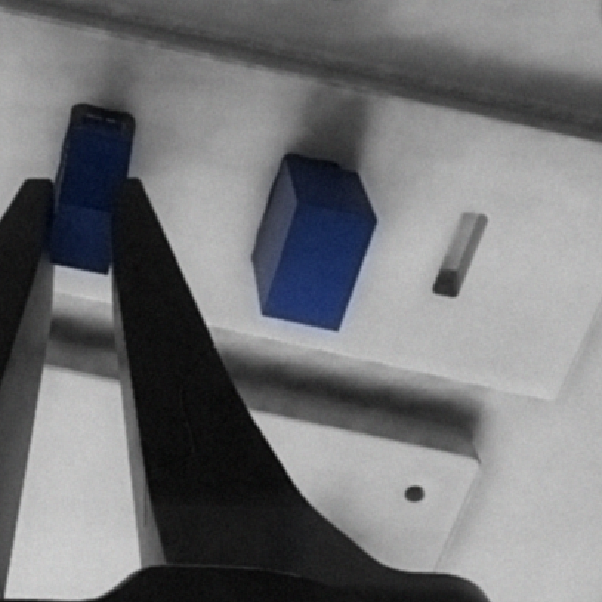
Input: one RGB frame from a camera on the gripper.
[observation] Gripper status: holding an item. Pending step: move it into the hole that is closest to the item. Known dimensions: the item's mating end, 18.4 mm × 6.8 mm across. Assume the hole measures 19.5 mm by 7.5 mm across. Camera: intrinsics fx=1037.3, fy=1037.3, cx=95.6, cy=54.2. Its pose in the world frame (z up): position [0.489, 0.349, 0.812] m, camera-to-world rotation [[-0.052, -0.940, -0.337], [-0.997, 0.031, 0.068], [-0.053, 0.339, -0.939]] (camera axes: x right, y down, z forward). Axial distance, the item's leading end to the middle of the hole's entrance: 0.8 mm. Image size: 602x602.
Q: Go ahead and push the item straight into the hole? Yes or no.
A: No. Tilt the item's back end 4° farther from the camera, pivoting on its leading end. Then slide it straight in.
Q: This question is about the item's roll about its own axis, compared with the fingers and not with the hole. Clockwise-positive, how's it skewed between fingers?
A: +12°
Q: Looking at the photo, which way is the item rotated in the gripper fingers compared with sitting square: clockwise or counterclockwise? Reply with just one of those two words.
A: clockwise
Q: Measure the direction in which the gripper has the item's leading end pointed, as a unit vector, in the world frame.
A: [-0.08, 0.01, -1.00]
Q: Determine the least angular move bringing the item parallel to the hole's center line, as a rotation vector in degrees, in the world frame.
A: [-1, -4, 0]
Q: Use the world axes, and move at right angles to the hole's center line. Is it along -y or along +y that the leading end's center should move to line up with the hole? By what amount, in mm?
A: 0.3 mm +y
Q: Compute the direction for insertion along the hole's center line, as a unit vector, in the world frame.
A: [0.00, 0.00, -1.00]
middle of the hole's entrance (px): [91, 169]
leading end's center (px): [92, 170]
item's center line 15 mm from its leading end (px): [87, 206]
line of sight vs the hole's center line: 26°
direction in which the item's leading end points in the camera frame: [0.05, -0.27, 0.96]
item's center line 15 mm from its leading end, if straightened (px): [87, 213]
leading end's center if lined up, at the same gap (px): [90, 171]
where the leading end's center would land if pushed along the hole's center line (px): [92, 168]
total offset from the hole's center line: 0.4 mm
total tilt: 4°
